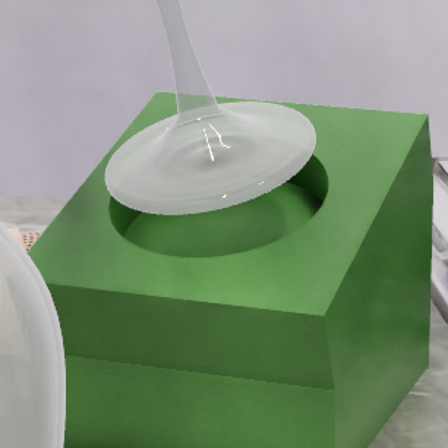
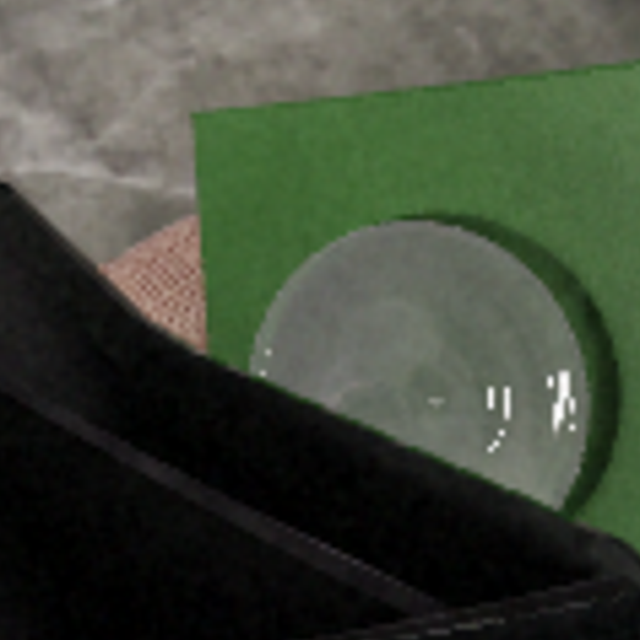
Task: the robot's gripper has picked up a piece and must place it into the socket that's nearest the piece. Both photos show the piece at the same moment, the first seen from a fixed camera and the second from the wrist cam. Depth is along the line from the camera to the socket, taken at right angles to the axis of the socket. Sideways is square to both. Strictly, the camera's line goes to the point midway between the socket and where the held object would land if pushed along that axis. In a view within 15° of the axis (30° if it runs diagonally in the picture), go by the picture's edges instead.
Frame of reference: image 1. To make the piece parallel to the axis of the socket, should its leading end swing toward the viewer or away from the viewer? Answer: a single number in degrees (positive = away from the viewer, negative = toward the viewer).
5
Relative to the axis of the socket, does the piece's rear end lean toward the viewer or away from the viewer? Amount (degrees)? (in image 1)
5° away
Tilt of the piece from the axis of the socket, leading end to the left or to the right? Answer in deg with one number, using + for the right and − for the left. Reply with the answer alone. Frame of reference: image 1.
4
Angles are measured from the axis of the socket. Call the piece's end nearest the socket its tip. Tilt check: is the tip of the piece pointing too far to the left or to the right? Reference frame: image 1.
right
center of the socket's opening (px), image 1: x=219, y=192
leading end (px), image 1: x=212, y=162
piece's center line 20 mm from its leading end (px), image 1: x=197, y=106
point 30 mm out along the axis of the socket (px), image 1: x=204, y=114
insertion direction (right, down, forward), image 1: [0.05, 0.77, 0.64]
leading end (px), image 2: x=415, y=403
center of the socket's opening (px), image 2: x=436, y=395
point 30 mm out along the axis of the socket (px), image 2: x=383, y=422
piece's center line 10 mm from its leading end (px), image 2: x=391, y=409
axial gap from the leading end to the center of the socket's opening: 11.7 mm
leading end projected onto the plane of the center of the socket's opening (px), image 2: x=434, y=393
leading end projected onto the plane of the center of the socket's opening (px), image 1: x=218, y=192
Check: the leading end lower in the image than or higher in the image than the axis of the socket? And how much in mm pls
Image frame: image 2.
0.6 mm higher
